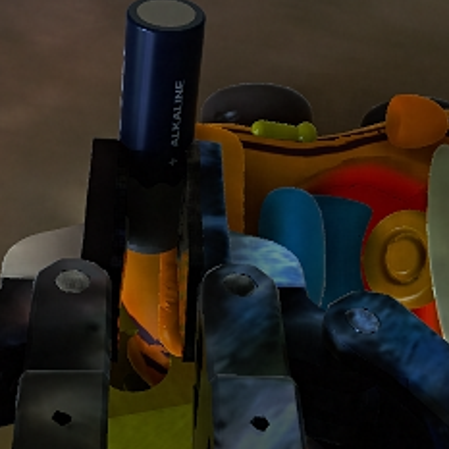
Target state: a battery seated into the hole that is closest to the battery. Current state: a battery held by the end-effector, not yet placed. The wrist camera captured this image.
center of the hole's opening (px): (133, 360)
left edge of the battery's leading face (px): (113, 235)
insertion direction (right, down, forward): [-0.07, 0.79, 0.61]
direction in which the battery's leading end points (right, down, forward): [-0.09, 0.86, 0.50]
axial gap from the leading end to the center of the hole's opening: 25.8 mm
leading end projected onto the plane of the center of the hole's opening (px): (144, 320)
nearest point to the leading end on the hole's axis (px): (136, 276)
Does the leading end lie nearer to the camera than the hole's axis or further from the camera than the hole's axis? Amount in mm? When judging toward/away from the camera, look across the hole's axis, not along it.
further, 10.3 mm
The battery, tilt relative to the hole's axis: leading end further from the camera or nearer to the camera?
nearer
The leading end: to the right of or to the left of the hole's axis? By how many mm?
right, 2.0 mm
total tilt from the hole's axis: 8°
